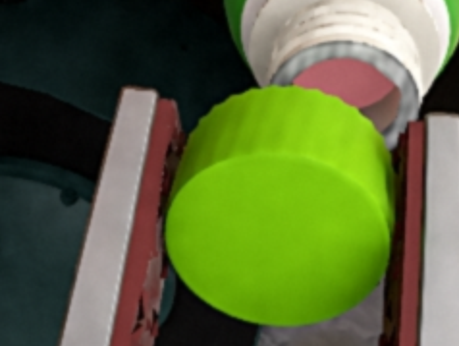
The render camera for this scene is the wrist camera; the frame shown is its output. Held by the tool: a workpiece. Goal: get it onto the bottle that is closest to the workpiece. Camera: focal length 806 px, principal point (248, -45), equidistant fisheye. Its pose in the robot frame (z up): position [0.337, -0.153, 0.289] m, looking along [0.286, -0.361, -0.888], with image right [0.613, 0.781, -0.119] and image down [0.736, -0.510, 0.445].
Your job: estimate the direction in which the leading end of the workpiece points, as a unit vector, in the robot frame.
[0.11, -0.08, -0.99]

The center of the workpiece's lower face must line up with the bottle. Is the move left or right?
right

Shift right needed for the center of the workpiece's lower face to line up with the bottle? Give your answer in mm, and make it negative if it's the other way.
7.7

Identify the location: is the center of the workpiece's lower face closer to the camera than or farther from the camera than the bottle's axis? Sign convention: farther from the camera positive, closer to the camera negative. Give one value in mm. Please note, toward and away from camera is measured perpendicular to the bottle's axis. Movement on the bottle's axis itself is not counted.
1.4

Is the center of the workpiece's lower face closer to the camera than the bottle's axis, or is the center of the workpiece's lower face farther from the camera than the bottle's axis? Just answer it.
farther

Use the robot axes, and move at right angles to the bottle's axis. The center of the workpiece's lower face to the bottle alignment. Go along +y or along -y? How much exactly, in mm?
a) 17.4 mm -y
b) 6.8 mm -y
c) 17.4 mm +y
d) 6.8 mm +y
d

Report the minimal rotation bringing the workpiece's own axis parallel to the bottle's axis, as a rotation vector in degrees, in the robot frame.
[4, 6, 0]

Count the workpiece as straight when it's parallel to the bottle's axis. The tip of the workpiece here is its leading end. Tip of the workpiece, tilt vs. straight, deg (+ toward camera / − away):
-8°

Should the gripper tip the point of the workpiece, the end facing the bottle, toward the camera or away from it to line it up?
Toward the camera
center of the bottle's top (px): (342, 105)
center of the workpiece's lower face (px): (287, 178)
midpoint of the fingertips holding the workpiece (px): (289, 134)
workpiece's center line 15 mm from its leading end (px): (277, 242)
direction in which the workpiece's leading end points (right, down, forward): [0.13, -0.32, 0.94]
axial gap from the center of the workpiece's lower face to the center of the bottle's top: 17.2 mm
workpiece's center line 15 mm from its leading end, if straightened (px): (277, 253)
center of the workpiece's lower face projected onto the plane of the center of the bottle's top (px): (295, 108)
